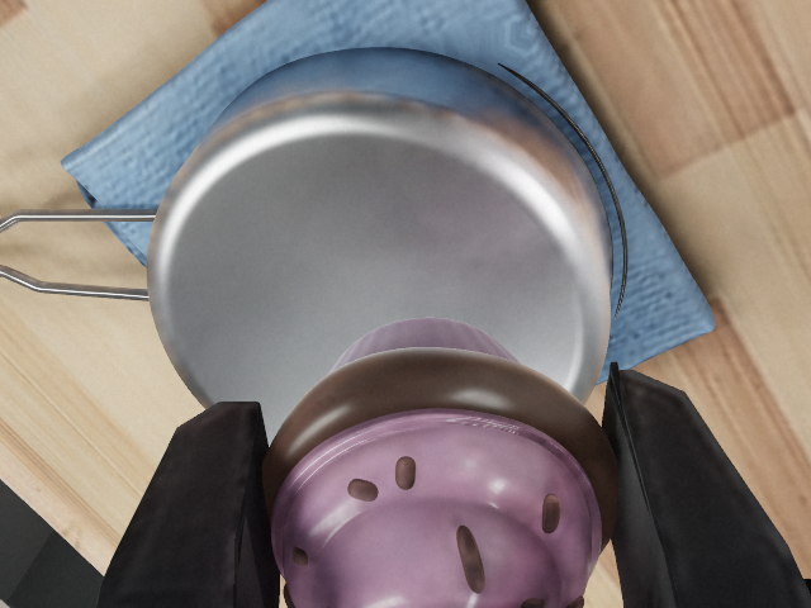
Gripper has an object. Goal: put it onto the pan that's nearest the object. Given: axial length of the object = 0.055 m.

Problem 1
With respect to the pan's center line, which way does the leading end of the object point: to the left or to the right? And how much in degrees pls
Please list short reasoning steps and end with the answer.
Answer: Leading end at [422, 387]
30 mm back along its center line: [437, 529]
If it were straight, that would be at [391, 520]
The difference has a component of 47.2 px to the right
At about 7.34 px/mm, that's 47.2 / 7.34 = 6.4 mm
Its tail end leans asin(6.4 / 30) = 12° that way, so its leading end points to the left
=> left, 12 deg

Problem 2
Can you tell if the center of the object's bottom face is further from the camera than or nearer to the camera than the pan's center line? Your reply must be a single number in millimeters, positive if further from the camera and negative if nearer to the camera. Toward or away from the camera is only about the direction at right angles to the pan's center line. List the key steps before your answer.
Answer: Leading end at [422, 387], pan at [365, 329]
Gap along the axis ≈ 23.1 mm
Pushed straight on, it lands at [440, 311]
Its miss has a component of 38.5 px nearer to the camera
Scale that way ≈ 4.42 px/mm
Offset = 38.5 / 4.42 = 8.7 mm
=> -8.7

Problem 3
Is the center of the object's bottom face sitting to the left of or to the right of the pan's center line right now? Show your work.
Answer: Leading end at [422, 387], pan at [365, 329]
Gap along the axis ≈ 23.1 mm
Pushed straight on, it lands at [440, 311]
Its miss has a component of 66.9 px to the right
Scale that way ≈ 5.37 px/mm
Offset = 66.9 / 5.37 = 12.5 mm
=> right

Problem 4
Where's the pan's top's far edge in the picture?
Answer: [323, 485]

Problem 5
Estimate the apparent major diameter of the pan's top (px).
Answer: 453 px

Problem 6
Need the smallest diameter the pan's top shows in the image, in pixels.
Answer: 367 px

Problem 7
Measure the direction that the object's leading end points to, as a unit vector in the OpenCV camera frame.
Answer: [-0.05, -0.57, 0.82]

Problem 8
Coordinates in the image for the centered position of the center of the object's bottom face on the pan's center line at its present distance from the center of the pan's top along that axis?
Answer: [339, 405]
